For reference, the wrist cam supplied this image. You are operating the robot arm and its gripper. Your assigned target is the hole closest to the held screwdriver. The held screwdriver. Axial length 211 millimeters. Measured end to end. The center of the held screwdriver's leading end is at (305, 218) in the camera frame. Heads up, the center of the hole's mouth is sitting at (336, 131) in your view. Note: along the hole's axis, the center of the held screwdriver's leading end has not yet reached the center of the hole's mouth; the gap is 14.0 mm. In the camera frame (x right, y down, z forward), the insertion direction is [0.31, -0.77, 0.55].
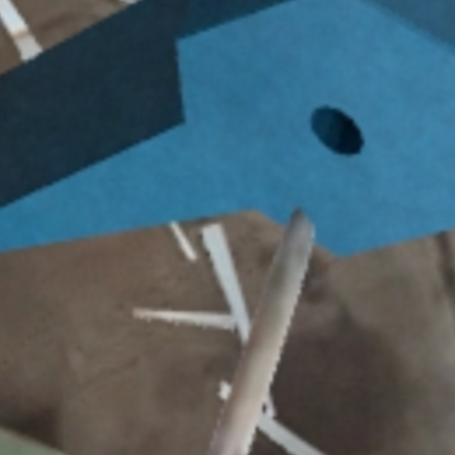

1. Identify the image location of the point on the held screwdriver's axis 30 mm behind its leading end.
(244, 404)
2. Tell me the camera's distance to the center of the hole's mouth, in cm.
22.1 cm
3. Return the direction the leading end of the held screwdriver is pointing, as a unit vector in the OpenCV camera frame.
[0.27, -0.68, 0.68]
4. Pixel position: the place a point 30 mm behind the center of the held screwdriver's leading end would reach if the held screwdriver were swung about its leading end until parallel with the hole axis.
(229, 433)
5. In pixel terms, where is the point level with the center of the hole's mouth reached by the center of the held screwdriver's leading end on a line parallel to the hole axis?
(336, 129)
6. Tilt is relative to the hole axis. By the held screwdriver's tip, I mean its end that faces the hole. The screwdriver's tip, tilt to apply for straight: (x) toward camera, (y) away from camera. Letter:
x
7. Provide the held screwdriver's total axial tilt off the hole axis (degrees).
9 degrees
